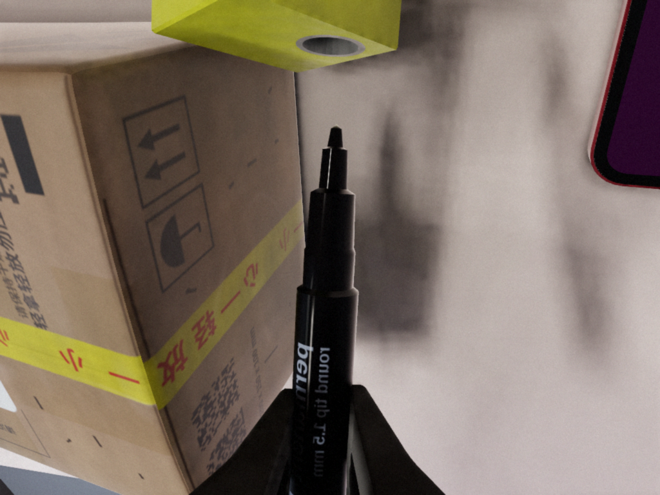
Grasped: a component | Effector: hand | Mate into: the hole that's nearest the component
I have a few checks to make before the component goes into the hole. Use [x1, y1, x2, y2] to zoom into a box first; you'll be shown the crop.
[180, 0, 500, 320]
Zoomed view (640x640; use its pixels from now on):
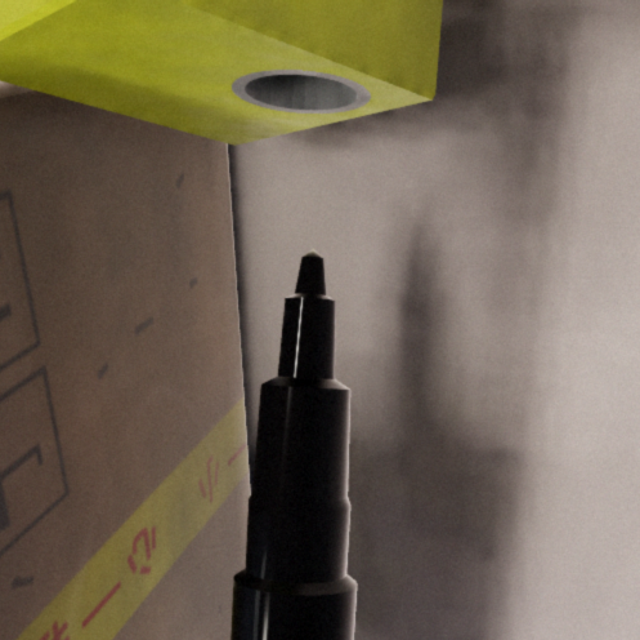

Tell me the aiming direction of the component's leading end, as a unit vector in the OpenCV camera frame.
[0.05, -0.99, -0.13]

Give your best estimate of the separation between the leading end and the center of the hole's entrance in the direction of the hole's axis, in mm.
17.0

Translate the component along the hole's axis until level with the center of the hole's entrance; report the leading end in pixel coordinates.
(323, 85)

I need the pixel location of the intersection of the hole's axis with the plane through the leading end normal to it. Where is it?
(291, 251)

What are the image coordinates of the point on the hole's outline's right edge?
(357, 97)

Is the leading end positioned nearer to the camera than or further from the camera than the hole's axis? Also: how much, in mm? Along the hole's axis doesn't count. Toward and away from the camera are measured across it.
3.4 mm nearer

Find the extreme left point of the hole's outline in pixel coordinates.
(244, 89)

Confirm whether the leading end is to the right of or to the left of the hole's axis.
right

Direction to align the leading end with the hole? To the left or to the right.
left

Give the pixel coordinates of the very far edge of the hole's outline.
(300, 109)

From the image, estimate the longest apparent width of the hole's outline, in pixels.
112

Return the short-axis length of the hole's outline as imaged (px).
34

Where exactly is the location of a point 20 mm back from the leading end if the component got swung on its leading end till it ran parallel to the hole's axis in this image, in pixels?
(301, 431)

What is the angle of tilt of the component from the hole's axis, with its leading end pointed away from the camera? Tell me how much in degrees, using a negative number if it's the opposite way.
-0.2

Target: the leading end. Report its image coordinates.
(313, 248)

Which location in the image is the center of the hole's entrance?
(301, 93)

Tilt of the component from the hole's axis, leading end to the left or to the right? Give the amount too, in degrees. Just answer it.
0.7 deg left
